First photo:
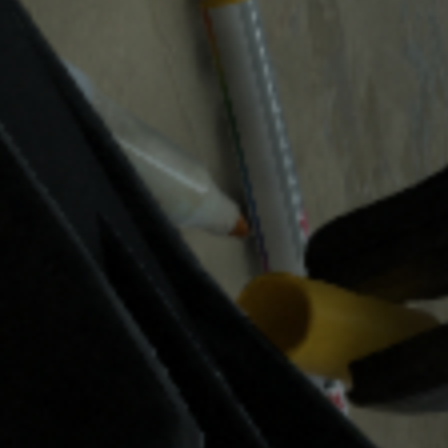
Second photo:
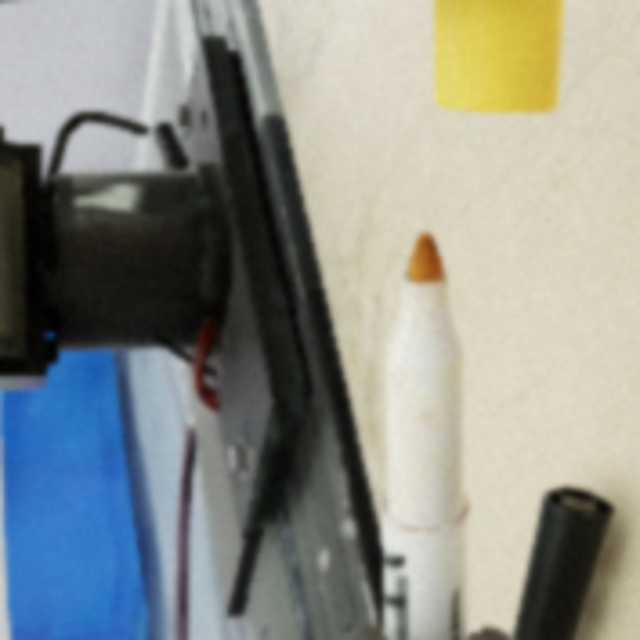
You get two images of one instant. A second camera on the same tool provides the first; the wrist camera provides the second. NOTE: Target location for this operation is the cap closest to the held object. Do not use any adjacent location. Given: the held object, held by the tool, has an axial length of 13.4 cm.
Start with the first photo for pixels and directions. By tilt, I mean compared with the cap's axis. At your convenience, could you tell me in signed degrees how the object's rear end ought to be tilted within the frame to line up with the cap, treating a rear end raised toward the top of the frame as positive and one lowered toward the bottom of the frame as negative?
-9°
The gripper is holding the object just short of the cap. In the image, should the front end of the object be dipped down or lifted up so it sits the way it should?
up
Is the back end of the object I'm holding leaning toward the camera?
No.
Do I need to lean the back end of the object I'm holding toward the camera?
Yes.
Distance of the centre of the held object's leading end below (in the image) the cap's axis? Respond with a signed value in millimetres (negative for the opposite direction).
-8
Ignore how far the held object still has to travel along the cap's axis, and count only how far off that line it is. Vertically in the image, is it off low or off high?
High
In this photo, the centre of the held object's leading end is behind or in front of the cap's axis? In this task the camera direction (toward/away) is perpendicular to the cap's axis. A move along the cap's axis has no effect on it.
in front
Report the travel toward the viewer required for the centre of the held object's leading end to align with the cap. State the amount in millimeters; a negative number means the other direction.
-1
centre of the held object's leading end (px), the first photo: (245, 232)
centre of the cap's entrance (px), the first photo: (272, 316)
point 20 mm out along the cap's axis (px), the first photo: (186, 294)
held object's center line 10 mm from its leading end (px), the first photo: (194, 201)
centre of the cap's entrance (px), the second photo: (496, 105)
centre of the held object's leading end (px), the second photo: (425, 233)
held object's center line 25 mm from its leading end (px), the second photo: (425, 442)
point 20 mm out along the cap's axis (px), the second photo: (491, 316)
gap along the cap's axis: 13 mm
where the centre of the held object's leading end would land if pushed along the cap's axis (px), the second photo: (426, 97)
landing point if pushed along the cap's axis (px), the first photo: (299, 251)
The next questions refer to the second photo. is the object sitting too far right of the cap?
no
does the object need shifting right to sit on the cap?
yes
